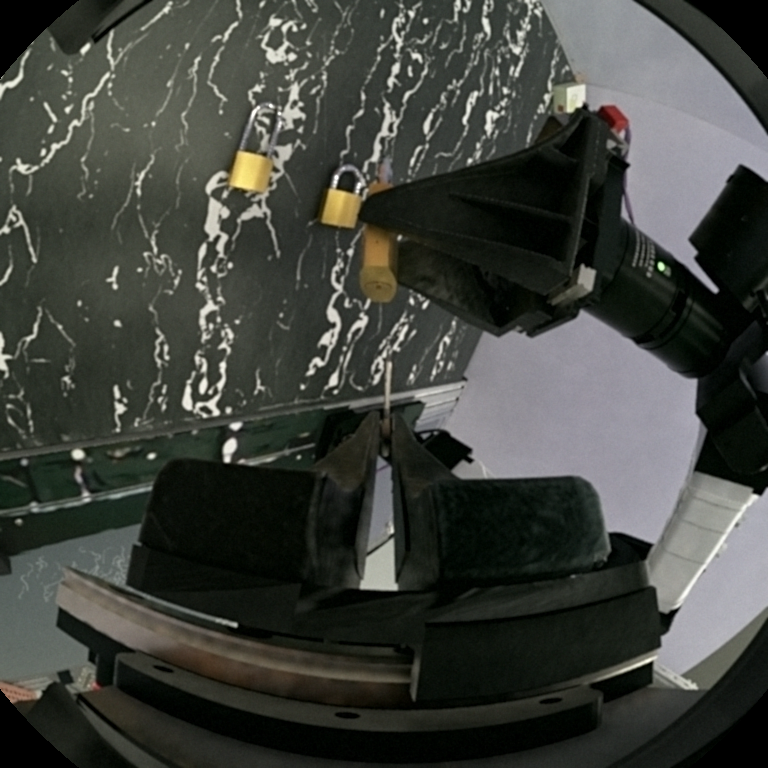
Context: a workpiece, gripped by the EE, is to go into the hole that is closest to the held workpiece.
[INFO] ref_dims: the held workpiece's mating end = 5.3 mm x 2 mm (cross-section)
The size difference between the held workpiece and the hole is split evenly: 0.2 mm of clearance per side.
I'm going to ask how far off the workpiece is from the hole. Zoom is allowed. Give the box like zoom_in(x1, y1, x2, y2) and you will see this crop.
zoom_in(280, 220, 490, 430)
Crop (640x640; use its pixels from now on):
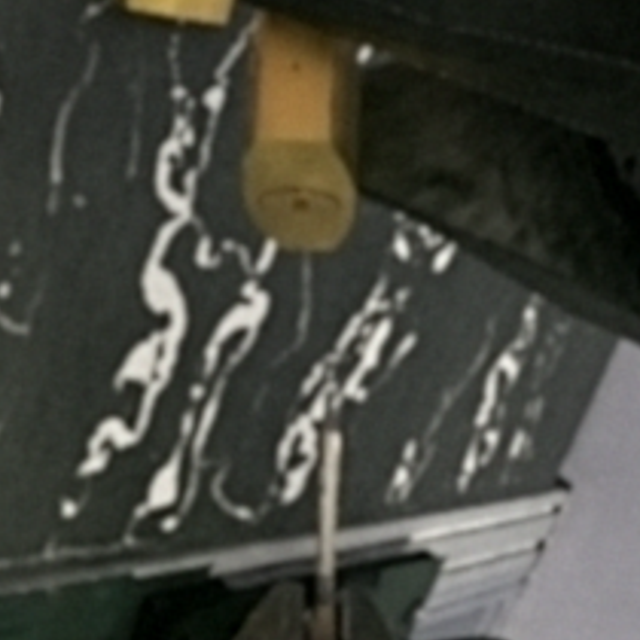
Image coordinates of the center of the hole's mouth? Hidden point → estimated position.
(299, 204)
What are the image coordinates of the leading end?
(331, 420)
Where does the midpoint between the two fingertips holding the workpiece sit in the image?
(320, 570)
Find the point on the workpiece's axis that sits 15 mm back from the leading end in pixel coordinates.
(326, 529)
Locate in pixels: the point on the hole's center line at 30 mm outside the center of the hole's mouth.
(288, 410)
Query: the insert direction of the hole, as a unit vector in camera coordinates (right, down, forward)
[0.05, -1.00, 0.04]
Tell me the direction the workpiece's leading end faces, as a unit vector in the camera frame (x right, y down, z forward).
[0.04, -1.00, -0.08]
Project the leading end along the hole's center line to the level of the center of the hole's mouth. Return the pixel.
(341, 201)
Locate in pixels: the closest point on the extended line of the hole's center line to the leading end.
(287, 419)
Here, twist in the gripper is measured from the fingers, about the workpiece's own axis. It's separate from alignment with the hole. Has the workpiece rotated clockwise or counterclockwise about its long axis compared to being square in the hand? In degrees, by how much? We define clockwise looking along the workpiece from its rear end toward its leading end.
Hard to tell from this view: somewhere between 20.0 degrees clockwise and 17.0 degrees counterclockwise. A closer look or another angle would help.
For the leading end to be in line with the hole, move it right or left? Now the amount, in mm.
6.0 mm left
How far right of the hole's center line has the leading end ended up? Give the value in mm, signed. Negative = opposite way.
6.0
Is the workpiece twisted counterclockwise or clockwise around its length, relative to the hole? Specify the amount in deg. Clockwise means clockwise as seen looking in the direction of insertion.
Unclear from this view: probably between 12.0 degrees clockwise and 25.0 degrees counterclockwise. I'd look again from closer, or from another side.
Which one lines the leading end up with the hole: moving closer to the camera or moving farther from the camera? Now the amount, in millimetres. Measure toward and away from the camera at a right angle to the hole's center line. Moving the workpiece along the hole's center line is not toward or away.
2.2 mm farther
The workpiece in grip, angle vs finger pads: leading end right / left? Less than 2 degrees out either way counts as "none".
none
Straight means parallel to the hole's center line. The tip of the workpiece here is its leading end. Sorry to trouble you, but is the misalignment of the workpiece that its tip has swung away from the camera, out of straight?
No
